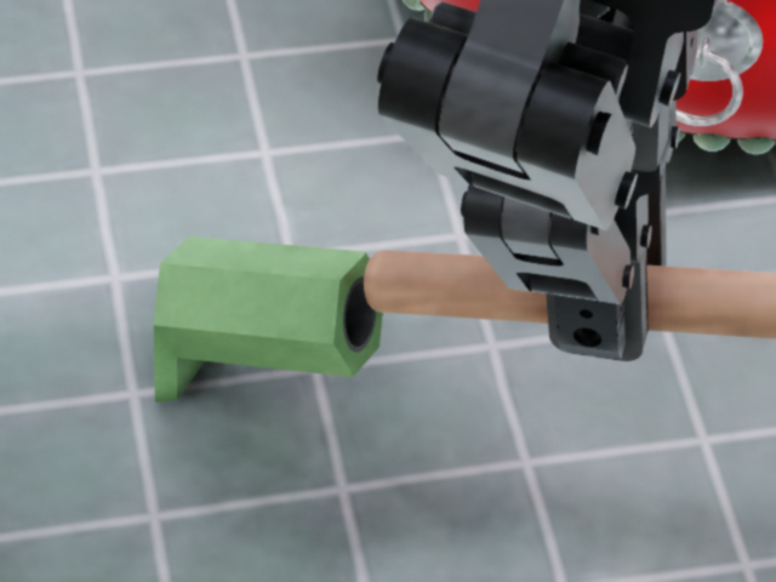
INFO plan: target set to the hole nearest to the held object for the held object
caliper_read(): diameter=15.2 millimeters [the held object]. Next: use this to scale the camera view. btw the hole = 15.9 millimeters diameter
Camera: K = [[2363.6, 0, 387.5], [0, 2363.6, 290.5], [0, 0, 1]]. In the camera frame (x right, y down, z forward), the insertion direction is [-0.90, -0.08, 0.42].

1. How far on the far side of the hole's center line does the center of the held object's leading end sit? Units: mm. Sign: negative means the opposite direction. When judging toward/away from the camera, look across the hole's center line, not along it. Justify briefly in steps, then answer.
Leading end at (370, 280), hole at (360, 314)
Gap along the axis ≈ 4.6 mm
Pushed straight in, it lands at (353, 278)
Its miss has a component of 9.8 px to the near side
Scale that way ≈ 1.76 px/mm
Offset = 9.8 / 1.76 = 5.6 mm
So: -5.6
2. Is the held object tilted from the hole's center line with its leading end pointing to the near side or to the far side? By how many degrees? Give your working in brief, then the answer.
If it were straight, the held object would be seen about 65° from end-on
It's seen about 70° from end-on
Its tail end leans 70 - 65 = 5° to the far side, so its leading end points to the near side
So: Near side, 5°
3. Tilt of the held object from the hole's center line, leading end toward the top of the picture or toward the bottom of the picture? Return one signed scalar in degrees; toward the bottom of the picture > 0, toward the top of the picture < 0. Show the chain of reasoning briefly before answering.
Leading end at (370, 280)
50 mm back along its center line: (570, 293)
If it were straight, that would be at (564, 298)
The difference has a component of 5.8 px toward the top of the picture
At about 4.27 px/mm, that's 5.8 / 4.27 = 1.4 mm
Its tail end leans asin(1.4 / 50) = 2° that way, so its leading end points toward the bottom of the picture
So: 2
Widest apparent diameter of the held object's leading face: 58 px
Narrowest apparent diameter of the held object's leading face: 20 px
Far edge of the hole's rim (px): (373, 315)
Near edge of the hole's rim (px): (345, 313)
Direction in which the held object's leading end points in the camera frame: [-0.94, -0.06, 0.33]
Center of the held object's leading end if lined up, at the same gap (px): (377, 316)
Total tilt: 5°
